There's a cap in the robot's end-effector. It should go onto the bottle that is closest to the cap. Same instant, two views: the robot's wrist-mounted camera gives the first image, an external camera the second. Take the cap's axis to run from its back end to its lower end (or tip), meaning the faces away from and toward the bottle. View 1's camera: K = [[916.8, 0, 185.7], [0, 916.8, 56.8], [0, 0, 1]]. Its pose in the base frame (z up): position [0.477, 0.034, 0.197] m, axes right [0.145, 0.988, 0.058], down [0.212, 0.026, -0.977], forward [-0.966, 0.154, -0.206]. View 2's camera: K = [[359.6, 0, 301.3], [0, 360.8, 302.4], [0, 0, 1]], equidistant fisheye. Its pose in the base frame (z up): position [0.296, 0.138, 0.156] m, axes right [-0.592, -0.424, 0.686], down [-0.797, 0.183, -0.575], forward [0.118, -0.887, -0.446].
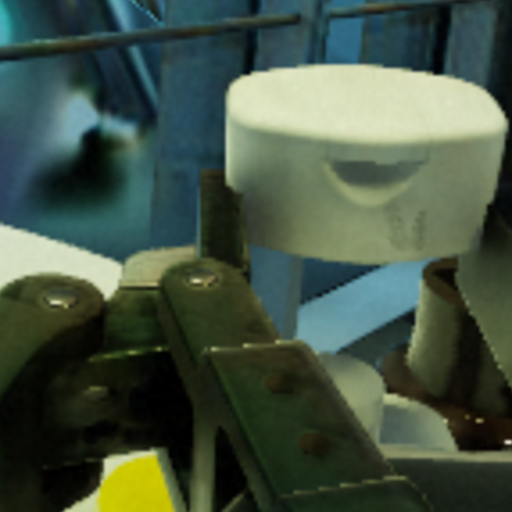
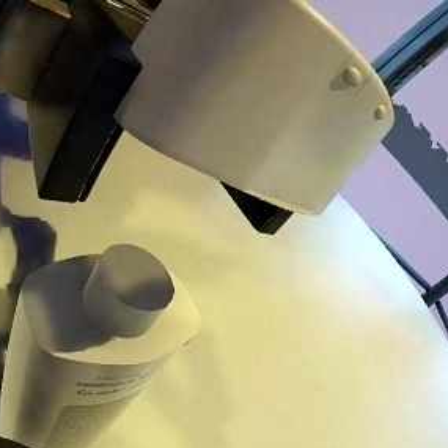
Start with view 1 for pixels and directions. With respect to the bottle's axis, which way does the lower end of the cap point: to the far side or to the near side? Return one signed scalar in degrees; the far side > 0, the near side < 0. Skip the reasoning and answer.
11
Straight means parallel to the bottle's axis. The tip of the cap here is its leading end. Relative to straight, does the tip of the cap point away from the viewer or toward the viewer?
away
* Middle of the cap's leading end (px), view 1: (352, 215)
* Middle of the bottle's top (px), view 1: (335, 377)
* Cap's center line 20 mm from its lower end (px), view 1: (362, 115)
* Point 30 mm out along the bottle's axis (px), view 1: (351, 226)
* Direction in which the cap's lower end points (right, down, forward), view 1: [-0.02, 0.92, 0.38]
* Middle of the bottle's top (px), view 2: (138, 275)
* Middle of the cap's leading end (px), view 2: (228, 158)
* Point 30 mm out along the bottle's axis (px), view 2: (220, 165)
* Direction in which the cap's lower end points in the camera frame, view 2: [-0.59, 0.72, 0.36]
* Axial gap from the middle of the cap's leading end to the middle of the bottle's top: 32.0 mm
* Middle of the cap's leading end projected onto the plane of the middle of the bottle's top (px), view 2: (138, 277)
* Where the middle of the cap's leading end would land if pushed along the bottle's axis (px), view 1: (335, 375)
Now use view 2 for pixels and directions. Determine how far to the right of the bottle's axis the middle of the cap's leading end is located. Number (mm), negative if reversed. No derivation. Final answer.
0.3
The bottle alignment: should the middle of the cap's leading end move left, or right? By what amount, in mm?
Left, 0.3 mm
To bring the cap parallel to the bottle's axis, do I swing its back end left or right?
Right
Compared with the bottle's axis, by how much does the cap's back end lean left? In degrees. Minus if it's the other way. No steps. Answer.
6
